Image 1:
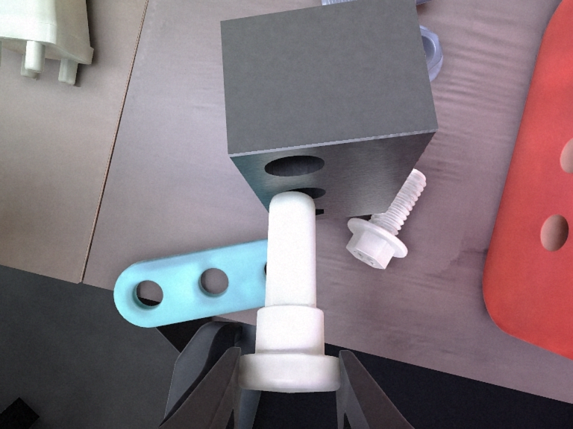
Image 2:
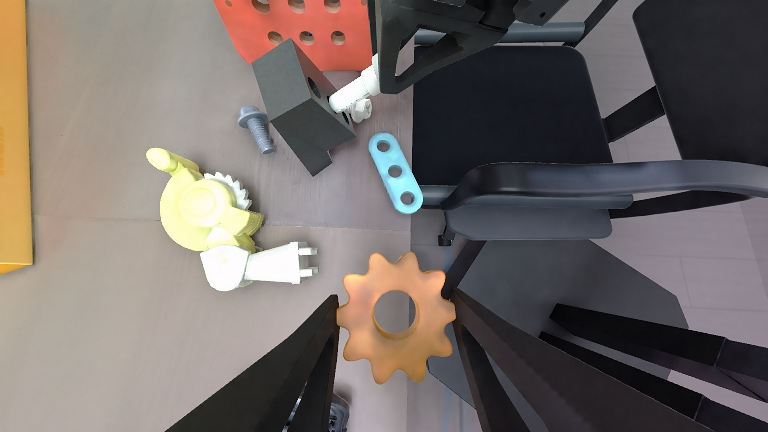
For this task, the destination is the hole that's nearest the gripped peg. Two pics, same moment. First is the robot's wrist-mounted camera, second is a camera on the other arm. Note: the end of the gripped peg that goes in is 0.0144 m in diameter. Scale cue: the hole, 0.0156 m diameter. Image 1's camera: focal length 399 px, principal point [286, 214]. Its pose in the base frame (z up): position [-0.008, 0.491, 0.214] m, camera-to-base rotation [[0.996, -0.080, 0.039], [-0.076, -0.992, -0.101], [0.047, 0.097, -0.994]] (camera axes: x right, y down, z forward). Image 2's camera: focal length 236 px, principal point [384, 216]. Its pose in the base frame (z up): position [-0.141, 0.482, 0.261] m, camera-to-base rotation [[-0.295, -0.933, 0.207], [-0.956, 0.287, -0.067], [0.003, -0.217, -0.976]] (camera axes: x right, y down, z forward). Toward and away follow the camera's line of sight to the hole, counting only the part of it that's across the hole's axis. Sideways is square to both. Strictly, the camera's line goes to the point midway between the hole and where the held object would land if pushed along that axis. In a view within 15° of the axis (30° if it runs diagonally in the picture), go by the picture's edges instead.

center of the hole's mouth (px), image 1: [302, 194]
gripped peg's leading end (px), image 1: [292, 198]
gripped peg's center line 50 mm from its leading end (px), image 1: [289, 366]
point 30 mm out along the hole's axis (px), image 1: [311, 287]
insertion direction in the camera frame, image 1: [-0.09, -0.97, 0.22]
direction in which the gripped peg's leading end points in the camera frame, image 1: [0.02, -0.91, 0.42]
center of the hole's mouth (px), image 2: [332, 104]
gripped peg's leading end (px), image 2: [333, 105]
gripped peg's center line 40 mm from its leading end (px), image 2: [372, 81]
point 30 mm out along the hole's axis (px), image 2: [363, 88]
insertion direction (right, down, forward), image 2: [-0.91, 0.34, 0.25]
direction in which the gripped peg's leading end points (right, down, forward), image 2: [-0.85, 0.25, 0.46]
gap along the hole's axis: 0.002 m
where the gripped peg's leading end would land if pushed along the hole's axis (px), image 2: [331, 106]
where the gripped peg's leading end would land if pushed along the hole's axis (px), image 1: [291, 193]
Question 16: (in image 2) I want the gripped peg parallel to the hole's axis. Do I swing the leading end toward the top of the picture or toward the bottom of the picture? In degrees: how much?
up, 3.0°
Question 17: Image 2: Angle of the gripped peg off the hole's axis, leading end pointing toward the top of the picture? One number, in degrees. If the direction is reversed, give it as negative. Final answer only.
-3.0
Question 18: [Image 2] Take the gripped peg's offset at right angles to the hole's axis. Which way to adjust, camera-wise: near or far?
Far.
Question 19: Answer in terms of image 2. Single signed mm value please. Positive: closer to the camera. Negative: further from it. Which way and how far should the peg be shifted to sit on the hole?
-4
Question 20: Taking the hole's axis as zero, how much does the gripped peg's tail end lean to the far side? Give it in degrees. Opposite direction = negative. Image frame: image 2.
-13.4
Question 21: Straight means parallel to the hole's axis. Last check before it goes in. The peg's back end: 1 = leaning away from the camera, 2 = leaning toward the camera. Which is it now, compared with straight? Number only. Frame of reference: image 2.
2
